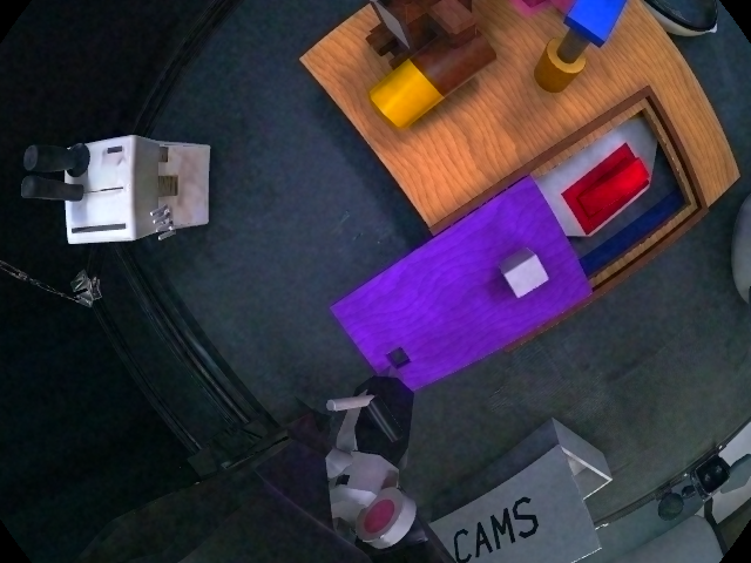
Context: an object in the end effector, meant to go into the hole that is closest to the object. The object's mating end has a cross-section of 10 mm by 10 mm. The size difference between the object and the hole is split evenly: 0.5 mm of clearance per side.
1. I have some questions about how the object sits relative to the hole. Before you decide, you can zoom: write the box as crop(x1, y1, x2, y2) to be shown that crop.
crop(320, 300, 440, 420)
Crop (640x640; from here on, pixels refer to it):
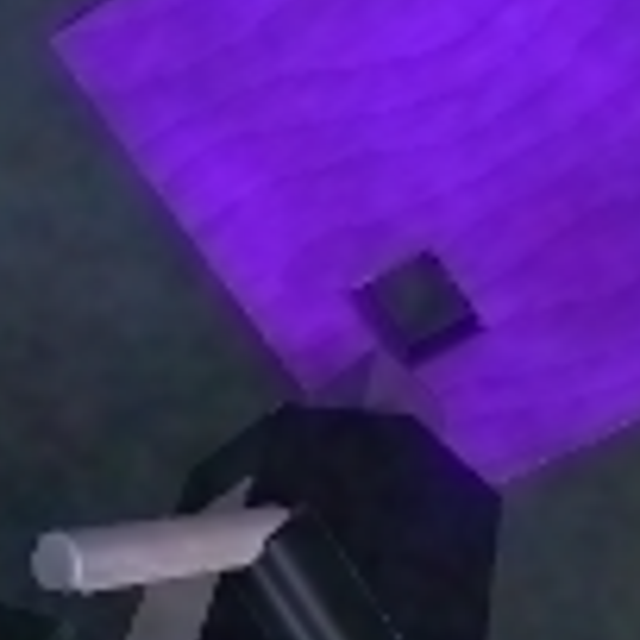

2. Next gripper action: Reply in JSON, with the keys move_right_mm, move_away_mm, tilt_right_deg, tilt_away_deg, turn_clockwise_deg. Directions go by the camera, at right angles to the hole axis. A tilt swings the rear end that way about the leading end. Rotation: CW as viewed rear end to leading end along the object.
{"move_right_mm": 0.2, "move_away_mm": 6.6, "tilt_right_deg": -6, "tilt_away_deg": 2, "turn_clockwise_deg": 9}

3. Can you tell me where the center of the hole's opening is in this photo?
(414, 311)

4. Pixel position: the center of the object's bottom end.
(380, 385)

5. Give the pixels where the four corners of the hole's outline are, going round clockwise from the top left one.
(344, 292), (427, 248), (485, 329), (401, 370)

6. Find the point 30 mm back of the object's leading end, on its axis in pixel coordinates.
(334, 575)

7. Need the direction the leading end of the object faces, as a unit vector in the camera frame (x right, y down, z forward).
[0.17, -0.26, 0.95]

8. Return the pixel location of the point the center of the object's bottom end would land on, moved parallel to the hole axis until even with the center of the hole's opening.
(433, 264)
